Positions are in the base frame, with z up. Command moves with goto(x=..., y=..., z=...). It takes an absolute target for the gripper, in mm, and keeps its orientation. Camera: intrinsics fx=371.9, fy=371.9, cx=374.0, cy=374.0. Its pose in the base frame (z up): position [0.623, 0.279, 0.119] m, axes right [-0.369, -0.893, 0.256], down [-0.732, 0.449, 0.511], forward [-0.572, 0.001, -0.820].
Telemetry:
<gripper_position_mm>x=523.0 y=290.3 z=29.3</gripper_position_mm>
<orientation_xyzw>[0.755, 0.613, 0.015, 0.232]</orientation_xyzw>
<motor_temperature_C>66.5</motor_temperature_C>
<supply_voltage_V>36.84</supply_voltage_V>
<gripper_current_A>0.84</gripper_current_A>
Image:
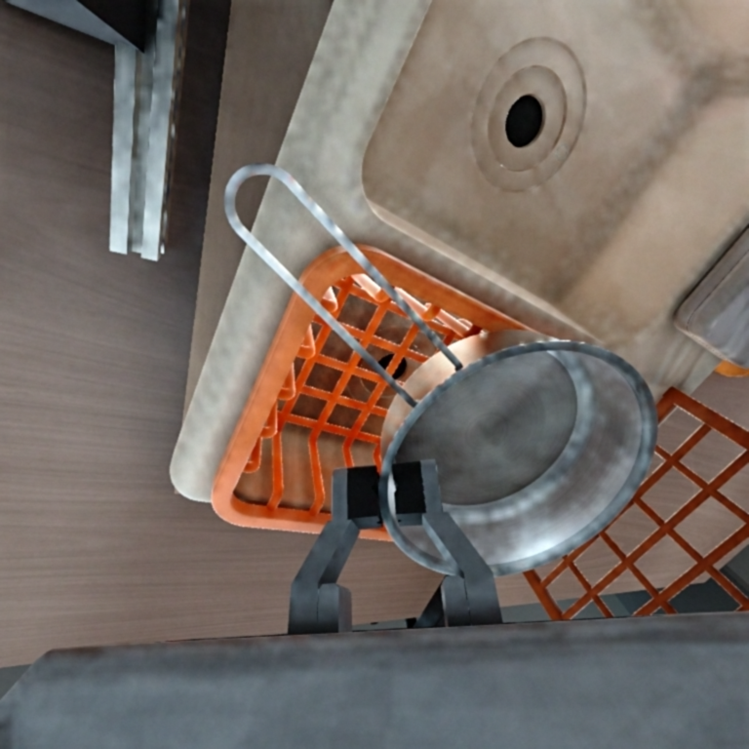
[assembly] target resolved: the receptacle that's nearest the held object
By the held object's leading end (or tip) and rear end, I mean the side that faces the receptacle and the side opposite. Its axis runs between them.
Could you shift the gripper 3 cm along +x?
goto(x=553.0, y=290.3, z=29.3)
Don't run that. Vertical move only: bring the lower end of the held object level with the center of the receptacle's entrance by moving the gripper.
goto(x=523.0, y=290.3, z=20.6)
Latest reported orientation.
[0.755, 0.613, 0.015, 0.232]
